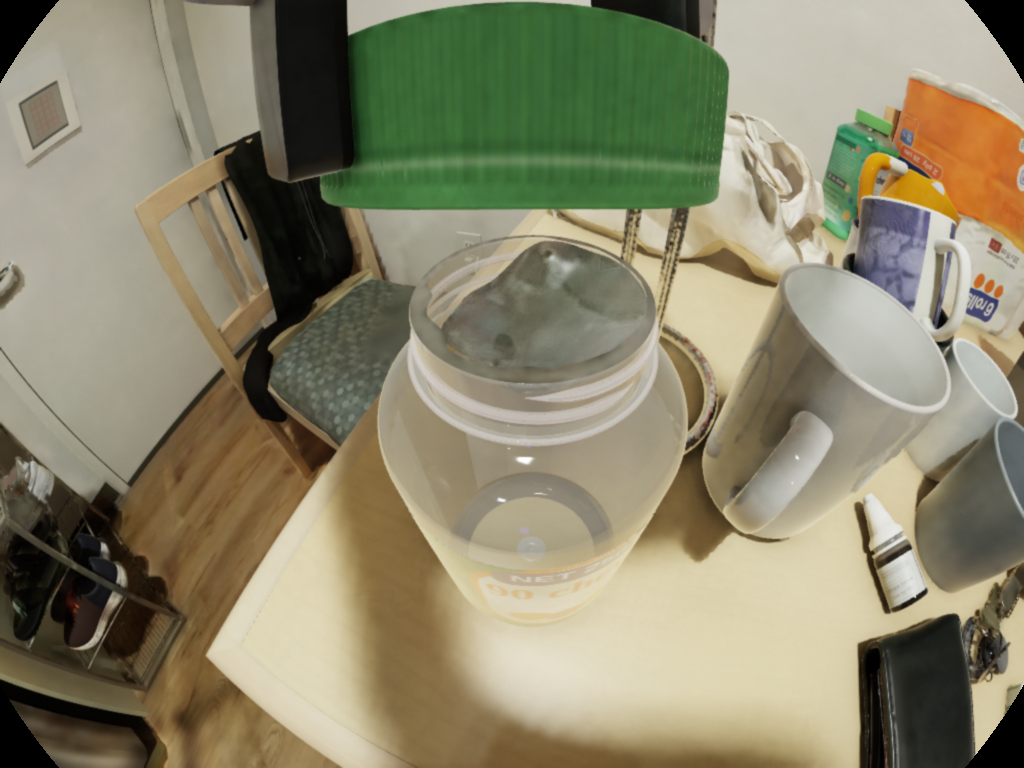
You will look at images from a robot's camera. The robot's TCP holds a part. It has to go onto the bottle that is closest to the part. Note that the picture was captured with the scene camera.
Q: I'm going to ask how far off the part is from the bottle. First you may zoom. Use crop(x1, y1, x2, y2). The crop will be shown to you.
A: crop(310, 30, 870, 590)
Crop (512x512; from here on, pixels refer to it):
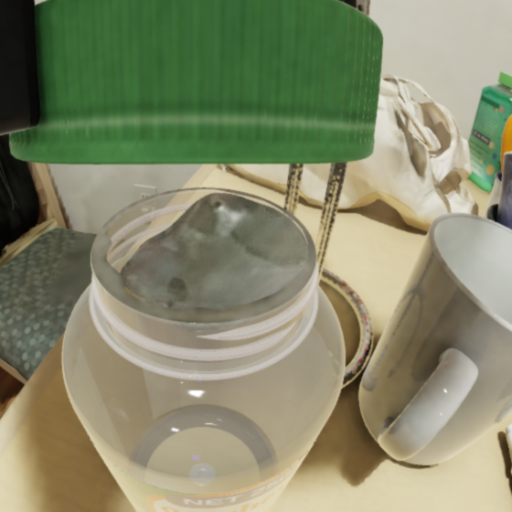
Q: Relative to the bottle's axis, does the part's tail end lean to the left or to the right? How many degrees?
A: right, 1°
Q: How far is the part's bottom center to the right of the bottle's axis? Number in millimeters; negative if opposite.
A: -2
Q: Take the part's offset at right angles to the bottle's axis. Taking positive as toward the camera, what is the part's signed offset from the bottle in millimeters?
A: +4 mm
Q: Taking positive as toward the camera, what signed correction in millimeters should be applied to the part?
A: -4 mm
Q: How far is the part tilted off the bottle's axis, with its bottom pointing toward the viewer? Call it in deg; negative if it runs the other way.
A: 12
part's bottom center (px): [191, 130]
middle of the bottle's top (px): [203, 239]
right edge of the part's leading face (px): [357, 142]
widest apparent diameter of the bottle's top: 228 px
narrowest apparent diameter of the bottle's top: 138 px
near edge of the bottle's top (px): [205, 325]
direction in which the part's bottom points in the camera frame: [0.01, 0.81, 0.59]
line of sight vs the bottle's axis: 55°
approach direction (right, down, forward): [0.04, 0.67, 0.74]
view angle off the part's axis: 84°
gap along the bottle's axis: 26 mm
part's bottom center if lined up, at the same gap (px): [202, 123]
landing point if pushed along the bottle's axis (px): [195, 249]
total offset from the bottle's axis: 4 mm
